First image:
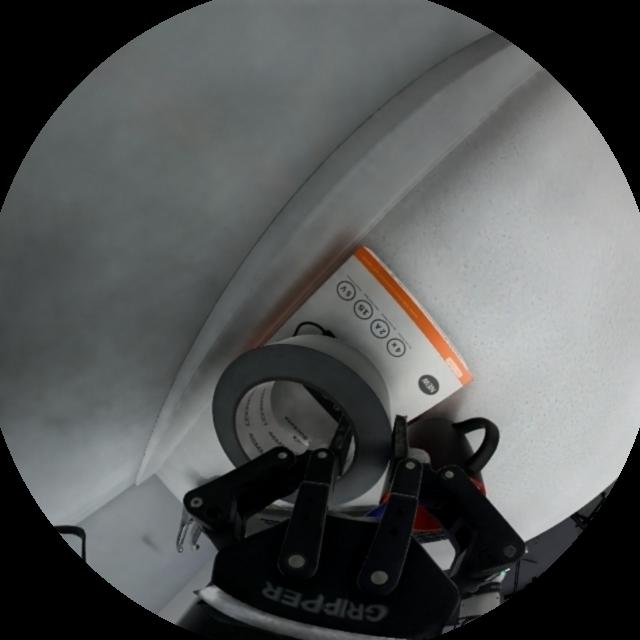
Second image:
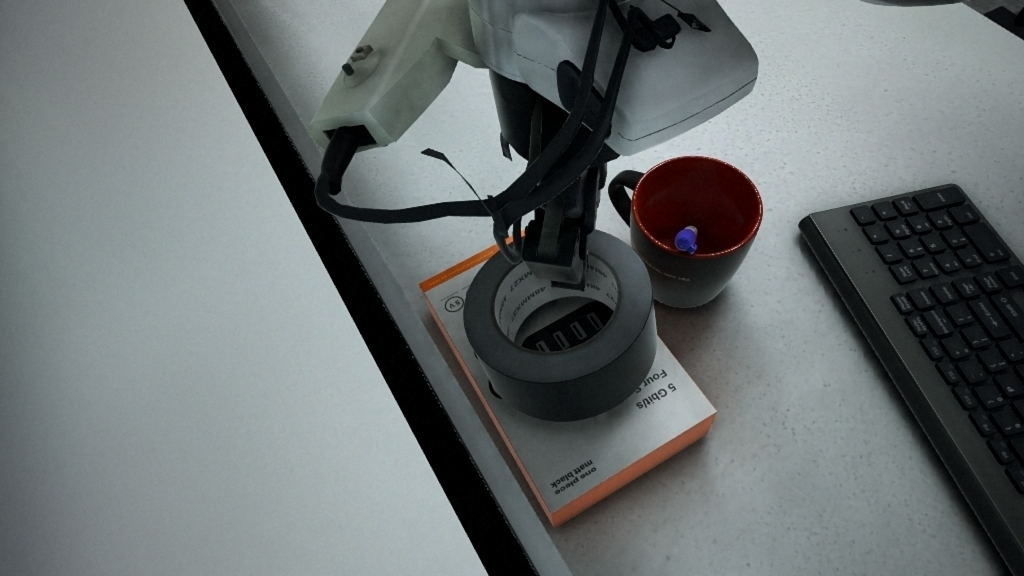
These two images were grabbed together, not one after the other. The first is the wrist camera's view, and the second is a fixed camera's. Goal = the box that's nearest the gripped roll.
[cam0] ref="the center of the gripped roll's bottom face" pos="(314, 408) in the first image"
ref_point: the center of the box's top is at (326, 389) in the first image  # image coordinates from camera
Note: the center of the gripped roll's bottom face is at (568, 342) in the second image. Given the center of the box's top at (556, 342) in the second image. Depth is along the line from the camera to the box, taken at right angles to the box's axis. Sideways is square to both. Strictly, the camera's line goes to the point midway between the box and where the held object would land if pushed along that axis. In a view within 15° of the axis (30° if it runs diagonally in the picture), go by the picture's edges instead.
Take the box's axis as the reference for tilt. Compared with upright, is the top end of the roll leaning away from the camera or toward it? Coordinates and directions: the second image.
away
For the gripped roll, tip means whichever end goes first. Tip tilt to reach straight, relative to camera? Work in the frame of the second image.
7° away from the camera.
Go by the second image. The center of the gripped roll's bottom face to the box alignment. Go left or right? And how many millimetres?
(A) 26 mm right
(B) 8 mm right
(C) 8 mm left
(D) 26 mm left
C
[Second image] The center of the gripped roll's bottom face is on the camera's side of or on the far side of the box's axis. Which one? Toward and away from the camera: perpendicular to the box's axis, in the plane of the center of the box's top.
camera's side
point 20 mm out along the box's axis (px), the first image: (317, 402)
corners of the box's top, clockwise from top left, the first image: (362, 243), (473, 379), (303, 470), (224, 386)
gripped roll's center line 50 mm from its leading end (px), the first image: (290, 439)
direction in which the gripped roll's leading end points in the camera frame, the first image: [0.26, -0.05, 0.96]
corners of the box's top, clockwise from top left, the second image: (417, 283), (561, 209), (718, 412), (550, 514)
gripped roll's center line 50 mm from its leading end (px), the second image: (554, 298)
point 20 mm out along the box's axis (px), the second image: (555, 329)
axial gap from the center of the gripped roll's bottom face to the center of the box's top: 15 mm
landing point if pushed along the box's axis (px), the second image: (568, 351)
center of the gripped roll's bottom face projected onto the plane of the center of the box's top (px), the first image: (320, 398)
